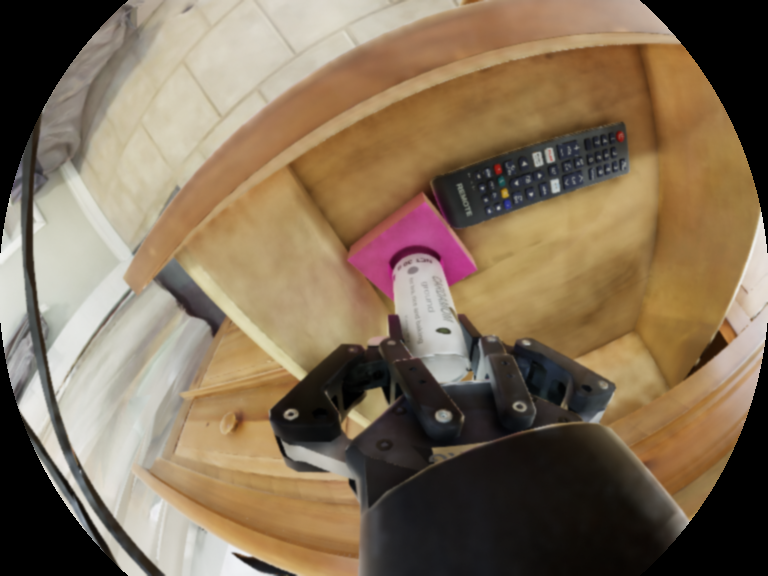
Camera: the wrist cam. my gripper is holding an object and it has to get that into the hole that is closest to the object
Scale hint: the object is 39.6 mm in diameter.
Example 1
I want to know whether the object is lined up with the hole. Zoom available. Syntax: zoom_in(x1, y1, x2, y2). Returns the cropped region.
zoom_in(320, 220, 530, 430)
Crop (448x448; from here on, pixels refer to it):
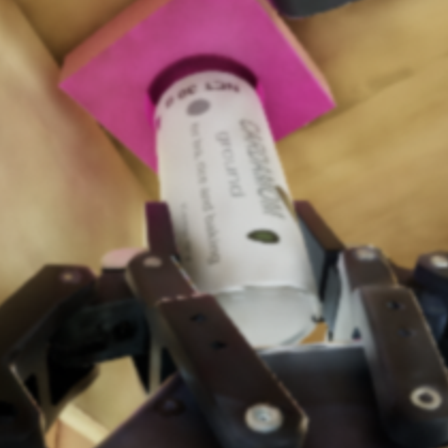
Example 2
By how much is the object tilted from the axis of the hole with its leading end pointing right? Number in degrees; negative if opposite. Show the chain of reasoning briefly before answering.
Leading end at [207, 114]
50 mm back along its center line: [228, 216]
If it were straight, that would be at [218, 213]
The difference has a component of 9.4 px right
At about 3.3 px/mm, that's 9.4 / 3.3 = 2.8 mm
Its back end leans asin(2.8 / 50) = 3° that way, so its leading end points left
Final answer: -3
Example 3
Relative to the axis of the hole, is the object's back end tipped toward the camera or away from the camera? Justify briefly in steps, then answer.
Leading end at [207, 114]
50 mm back along its center line: [228, 216]
If it were straight, that would be at [218, 213]
The difference has a component of 3.4 px away from the camera
At about 2.25 px/mm, that's 3.4 / 2.25 = 1.5 mm
Its back end leans asin(1.5 / 50) = 2° that way, so its leading end points toward the camera
Final answer: Away
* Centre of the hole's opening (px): [204, 105]
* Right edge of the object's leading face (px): [260, 107]
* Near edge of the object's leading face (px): [203, 70]
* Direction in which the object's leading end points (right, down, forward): [-0.03, -0.65, 0.76]
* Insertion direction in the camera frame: [0.03, -0.64, 0.77]
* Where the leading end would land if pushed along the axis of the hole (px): [207, 110]
